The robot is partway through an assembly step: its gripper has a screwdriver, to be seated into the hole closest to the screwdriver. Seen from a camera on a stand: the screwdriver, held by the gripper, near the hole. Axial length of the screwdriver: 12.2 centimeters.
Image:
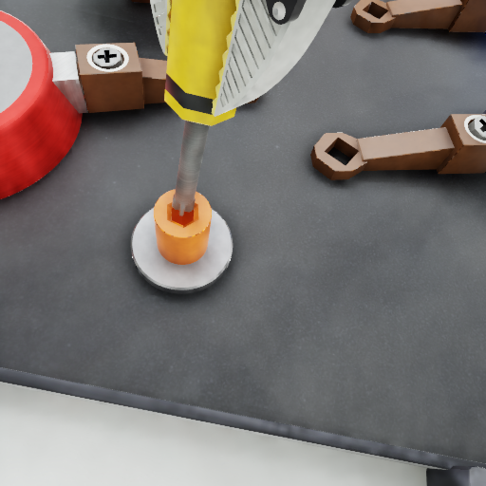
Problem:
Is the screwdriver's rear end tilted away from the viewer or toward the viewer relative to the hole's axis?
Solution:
Away

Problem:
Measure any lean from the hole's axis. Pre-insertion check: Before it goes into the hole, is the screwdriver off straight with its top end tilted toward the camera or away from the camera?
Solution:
Its top end is tilted 4° away from the camera.

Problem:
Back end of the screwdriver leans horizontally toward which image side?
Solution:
Right

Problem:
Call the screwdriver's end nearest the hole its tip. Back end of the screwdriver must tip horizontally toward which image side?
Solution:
Left
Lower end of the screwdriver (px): [182, 209]
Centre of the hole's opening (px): [182, 212]
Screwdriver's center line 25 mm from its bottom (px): [188, 175]
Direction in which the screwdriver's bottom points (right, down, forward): [-0.23, 0.51, 0.83]
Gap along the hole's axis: 1.9 mm
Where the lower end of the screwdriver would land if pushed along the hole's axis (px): [182, 211]
